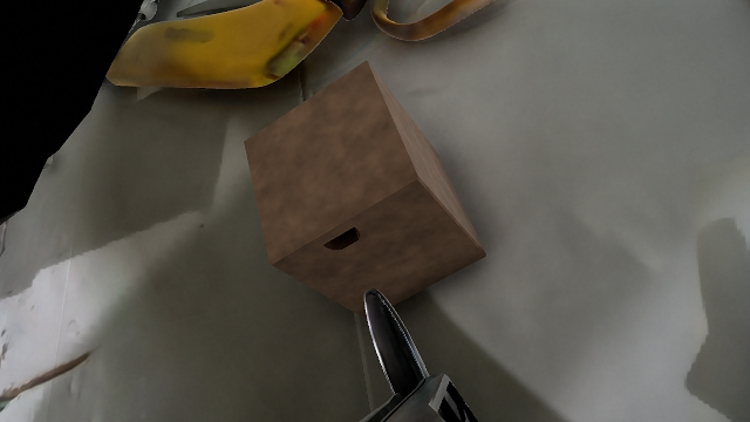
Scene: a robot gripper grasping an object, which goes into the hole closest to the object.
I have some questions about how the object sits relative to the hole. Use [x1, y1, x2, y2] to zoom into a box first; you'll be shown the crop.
[230, 110, 530, 410]
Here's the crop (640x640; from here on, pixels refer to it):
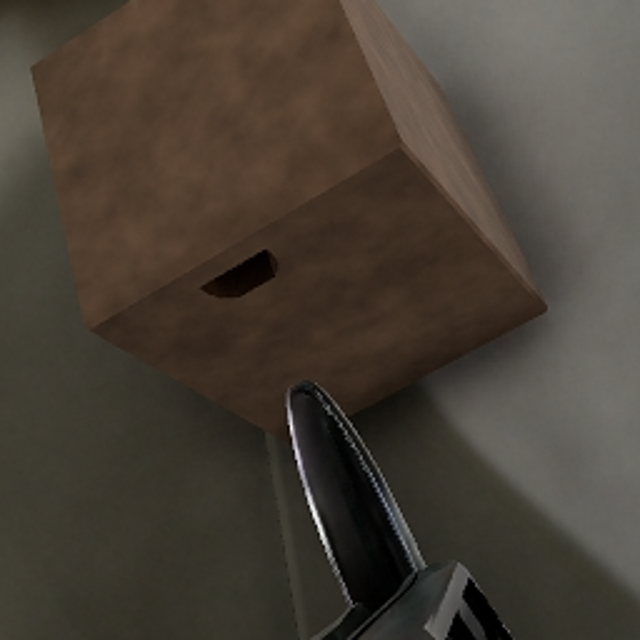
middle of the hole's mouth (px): (244, 278)
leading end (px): (304, 384)
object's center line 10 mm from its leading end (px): (348, 485)
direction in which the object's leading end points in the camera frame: [-0.39, -0.85, 0.34]
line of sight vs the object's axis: 77.3°
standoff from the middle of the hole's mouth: 19.2 mm
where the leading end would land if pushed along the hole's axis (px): (252, 224)
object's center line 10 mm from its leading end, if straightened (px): (336, 481)
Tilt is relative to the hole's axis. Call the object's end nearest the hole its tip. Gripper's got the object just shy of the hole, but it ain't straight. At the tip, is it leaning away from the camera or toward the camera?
Toward
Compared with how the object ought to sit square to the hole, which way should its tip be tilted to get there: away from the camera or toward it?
Away from the camera
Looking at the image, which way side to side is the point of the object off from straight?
Left
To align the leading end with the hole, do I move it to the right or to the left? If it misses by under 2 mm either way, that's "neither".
left
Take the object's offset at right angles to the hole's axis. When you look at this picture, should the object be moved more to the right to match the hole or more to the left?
left
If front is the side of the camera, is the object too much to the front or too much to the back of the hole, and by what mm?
Too much to the front, 8.8 mm.
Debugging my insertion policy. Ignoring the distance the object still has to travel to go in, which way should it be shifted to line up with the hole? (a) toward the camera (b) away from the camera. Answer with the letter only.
b
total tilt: 16.3°
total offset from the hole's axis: 9.2 mm
